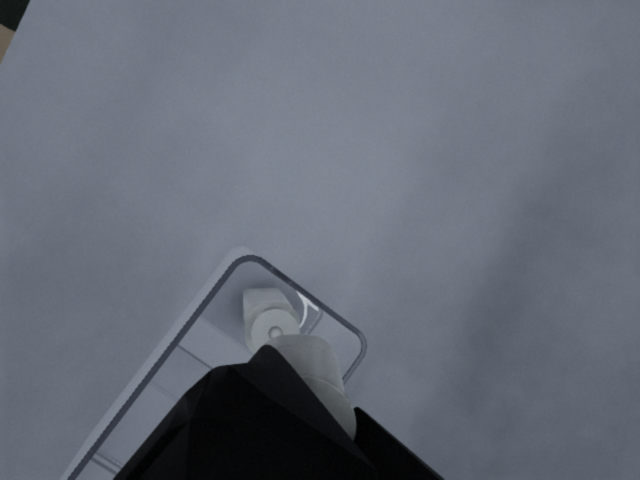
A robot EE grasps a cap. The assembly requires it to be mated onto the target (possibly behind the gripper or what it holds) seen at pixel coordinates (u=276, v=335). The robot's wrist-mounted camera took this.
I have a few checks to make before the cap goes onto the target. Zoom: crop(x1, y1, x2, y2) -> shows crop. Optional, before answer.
crop(210, 290, 360, 440)
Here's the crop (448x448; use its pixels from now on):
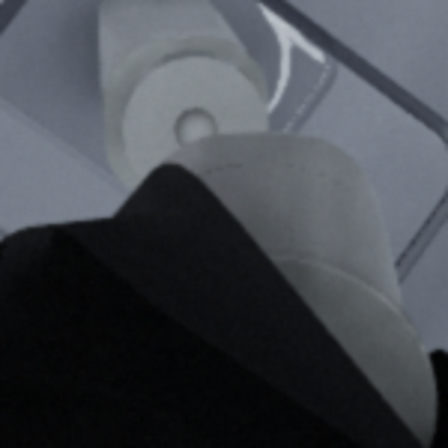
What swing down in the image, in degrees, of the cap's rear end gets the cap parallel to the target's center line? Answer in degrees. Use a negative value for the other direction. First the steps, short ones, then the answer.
Leading end at [258, 243]
10 mm back along its center line: [259, 302]
If it were straight, that would be at [274, 276]
The difference has a component of 26.0 px down in the image
At about 11.53 px/mm, that's 26.0 / 11.53 = 2.3 mm
Its rear end leans asin(2.3 / 10) = 13° that way, so its leading end points up in the image
Final answer: -13
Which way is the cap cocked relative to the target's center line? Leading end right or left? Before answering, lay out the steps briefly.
Leading end at [258, 243]
10 mm back along its center line: [259, 302]
If it were straight, that would be at [274, 276]
The difference has a component of 14.2 px left
At about 11.52 px/mm, that's 14.2 / 11.52 = 1.2 mm
Its rear end leans asin(1.2 / 10) = 7° that way, so its leading end points right
Final answer: Right
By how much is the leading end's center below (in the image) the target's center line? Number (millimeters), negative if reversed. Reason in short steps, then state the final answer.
Leading end at [258, 243], target at [197, 134]
Gap along the axis ≈ 56.4 mm
Pushed straight on, it lands at [198, 122]
Its miss has a component of 12.6 px up in the image
Scale that way ≈ 7.68 px/mm
Offset = 12.6 / 7.68 = 1.6 mm
Final answer: -1.6
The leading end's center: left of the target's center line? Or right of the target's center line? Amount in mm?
Right, 0.1 mm
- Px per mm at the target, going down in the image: 7.7
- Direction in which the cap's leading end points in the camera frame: [-0.06, -0.25, 0.97]
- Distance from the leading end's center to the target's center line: 1.6 mm
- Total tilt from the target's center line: 15 deg
